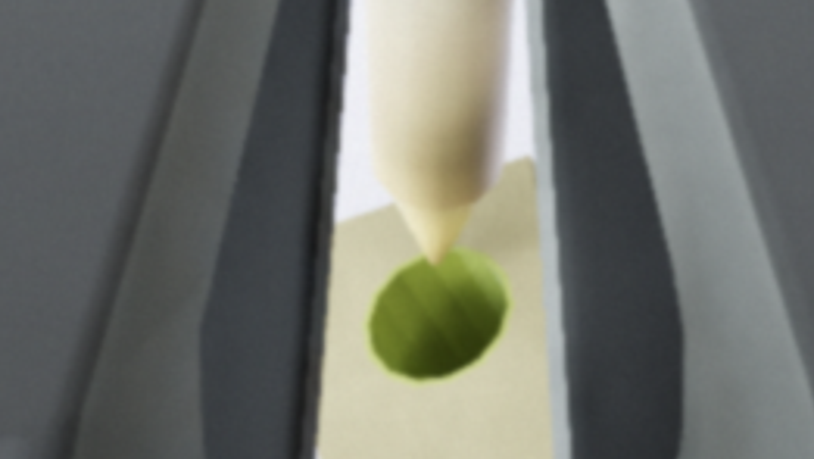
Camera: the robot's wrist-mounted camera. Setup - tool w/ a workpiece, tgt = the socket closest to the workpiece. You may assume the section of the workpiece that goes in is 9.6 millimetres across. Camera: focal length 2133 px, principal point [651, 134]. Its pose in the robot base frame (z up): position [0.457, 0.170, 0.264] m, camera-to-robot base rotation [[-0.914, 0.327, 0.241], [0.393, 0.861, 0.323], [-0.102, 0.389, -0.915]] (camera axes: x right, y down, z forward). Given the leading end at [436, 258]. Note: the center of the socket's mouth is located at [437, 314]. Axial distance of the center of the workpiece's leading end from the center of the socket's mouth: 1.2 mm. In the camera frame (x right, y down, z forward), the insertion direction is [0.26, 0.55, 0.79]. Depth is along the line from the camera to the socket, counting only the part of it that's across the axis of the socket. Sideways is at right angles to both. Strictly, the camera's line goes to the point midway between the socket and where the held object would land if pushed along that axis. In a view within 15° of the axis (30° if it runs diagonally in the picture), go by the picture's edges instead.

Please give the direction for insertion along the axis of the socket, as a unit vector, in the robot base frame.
[0.13, 0.83, -0.54]
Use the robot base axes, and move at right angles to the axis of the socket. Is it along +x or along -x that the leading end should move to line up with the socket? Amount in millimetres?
+x, 0.6 mm
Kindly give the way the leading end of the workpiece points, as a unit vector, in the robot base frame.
[0.47, 0.74, -0.49]
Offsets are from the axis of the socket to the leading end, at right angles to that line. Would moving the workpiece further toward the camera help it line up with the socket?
Yes
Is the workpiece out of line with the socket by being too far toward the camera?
No
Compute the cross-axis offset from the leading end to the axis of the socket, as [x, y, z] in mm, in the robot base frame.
[0.6, 2.2, 3.6]
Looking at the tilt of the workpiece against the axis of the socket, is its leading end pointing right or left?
Left
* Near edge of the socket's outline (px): [471, 364]
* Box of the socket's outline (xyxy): [369, 252, 507, 379]
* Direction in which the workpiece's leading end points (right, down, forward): [-0.09, 0.59, 0.80]
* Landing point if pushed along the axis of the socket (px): [441, 266]
